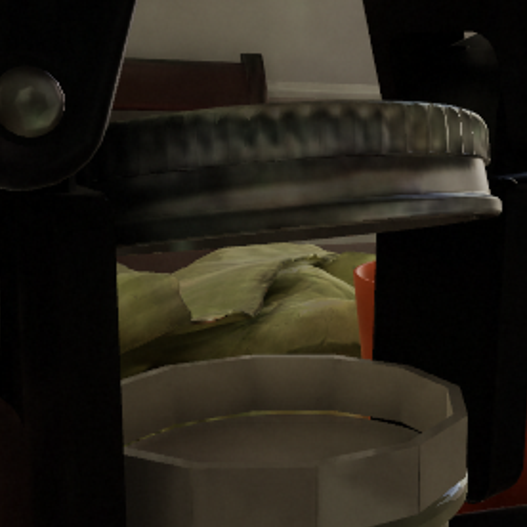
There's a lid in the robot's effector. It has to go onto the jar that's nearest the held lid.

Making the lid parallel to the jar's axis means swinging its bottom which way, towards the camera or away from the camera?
Away
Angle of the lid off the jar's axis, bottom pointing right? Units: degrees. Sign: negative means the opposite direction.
+5
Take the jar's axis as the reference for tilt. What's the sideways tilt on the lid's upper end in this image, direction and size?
Left, 5°
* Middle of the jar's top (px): [277, 400]
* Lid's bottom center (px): [277, 240]
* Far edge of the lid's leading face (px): [279, 244]
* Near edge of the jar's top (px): [278, 468]
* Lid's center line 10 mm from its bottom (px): [266, 138]
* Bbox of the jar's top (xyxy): [72, 354, 466, 468]
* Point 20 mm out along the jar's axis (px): [276, 201]
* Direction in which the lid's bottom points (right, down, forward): [0.09, 1.00, 0.03]
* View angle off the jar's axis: 73 deg
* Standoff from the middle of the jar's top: 16 mm
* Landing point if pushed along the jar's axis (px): [277, 399]
